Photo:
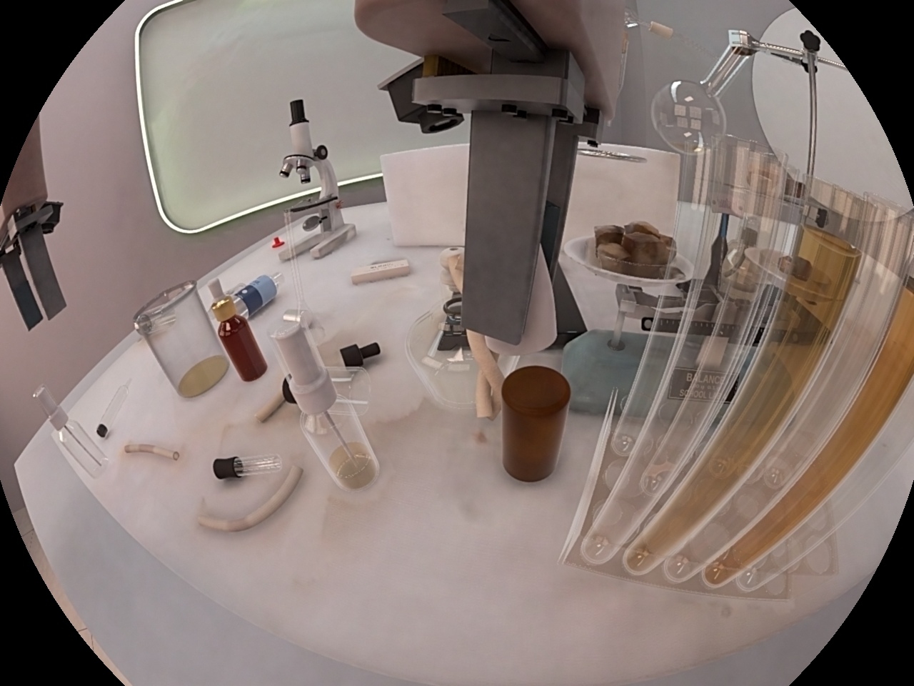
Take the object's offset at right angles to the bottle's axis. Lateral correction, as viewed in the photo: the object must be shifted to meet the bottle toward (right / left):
Right
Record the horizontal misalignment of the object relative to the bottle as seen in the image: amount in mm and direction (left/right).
7.5 mm left
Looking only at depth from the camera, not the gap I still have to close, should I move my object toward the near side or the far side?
Toward the near side.
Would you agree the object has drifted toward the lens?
No
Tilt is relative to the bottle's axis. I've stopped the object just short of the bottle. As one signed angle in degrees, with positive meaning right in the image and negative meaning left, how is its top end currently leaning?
-8°
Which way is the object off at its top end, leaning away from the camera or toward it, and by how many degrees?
Away from the camera, 7°
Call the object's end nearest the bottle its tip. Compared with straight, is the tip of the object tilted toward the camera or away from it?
The tip is tilted 7° toward the camera.
